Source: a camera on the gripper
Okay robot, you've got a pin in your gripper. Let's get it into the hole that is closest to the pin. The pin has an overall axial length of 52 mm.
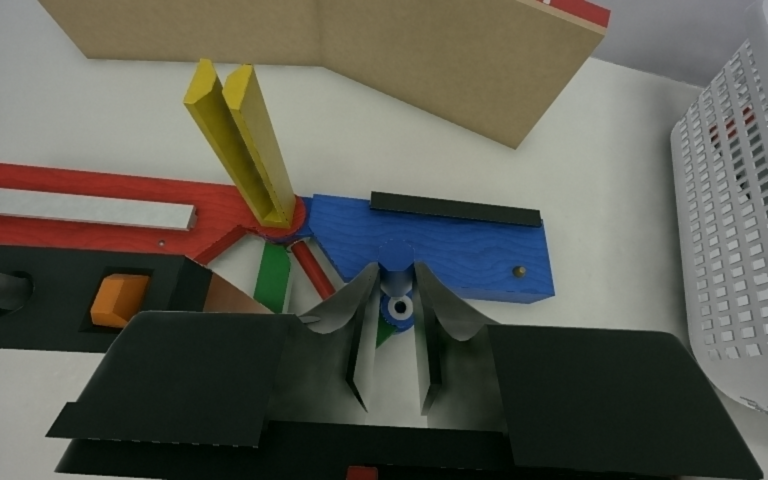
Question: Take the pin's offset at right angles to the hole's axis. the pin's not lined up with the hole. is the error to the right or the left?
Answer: to the left
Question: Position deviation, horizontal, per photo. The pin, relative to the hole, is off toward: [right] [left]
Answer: Left
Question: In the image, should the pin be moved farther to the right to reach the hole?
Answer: Yes
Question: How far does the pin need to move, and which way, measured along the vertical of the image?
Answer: 2.7 mm toward the bottom
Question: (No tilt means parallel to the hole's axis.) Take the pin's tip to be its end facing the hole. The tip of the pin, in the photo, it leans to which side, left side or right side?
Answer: right
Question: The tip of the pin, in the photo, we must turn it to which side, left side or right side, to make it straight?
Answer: left
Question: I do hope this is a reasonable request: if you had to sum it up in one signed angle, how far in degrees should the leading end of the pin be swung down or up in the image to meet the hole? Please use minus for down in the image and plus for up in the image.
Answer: +10°
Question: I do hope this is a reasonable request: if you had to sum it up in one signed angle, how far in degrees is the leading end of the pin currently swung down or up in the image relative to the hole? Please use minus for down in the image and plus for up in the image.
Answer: -10°
